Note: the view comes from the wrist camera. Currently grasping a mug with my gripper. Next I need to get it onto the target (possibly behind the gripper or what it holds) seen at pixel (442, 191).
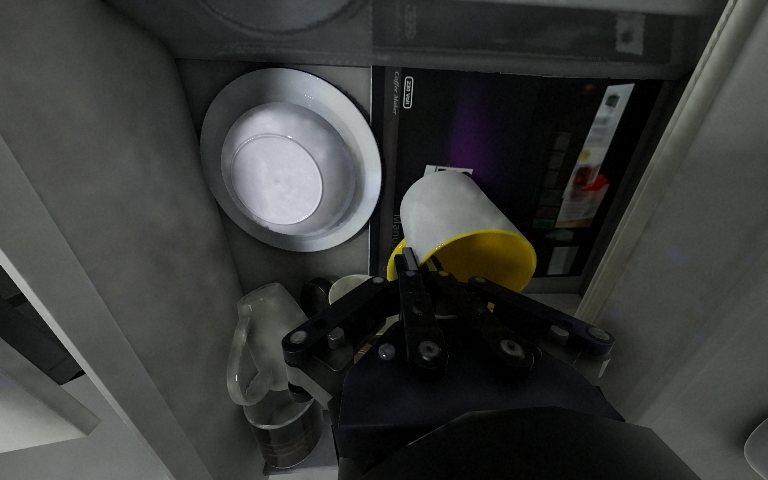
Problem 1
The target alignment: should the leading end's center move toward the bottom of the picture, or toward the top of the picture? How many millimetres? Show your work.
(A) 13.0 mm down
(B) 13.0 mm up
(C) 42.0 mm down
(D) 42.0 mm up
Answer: Leading end at (439, 208), target at (442, 191)
Gap along the axis ≈ 16.5 mm
Pushed straight on, it lands at (435, 204)
Its miss has a component of 12.1 px toward the bottom of the picture
Scale that way ≈ 0.93 px/mm
Offset = 12.1 / 0.93 = 13.0 mm
Answer: B
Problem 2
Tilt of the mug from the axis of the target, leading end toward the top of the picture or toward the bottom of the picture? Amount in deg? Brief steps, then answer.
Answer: Leading end at (439, 208)
50 mm back along its center line: (453, 238)
If it were straight, that would be at (457, 227)
The difference has a component of 12.0 px toward the bottom of the picture
At about 1.13 px/mm, that's 12.0 / 1.13 = 10.6 mm
Its rear end leans asin(10.6 / 50) = 12° that way, so its leading end points toward the top of the picture
Answer: up, 12°
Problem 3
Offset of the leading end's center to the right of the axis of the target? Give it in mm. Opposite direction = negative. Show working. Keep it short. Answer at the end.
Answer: Leading end at (439, 208), target at (442, 191)
Gap along the axis ≈ 16.5 mm
Pushed straight on, it lands at (435, 204)
Its miss has a component of 5.8 px to the left
Scale that way ≈ 0.93 px/mm
Offset = 5.8 / 0.93 = 6.2 mm
Answer: -6.2
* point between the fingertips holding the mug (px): (412, 259)
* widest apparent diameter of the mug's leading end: 83 px
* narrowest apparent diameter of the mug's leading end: 66 px
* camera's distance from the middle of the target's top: 25.4 cm
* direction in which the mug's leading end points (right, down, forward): [-0.05, -0.60, 0.79]
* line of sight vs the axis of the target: 22°
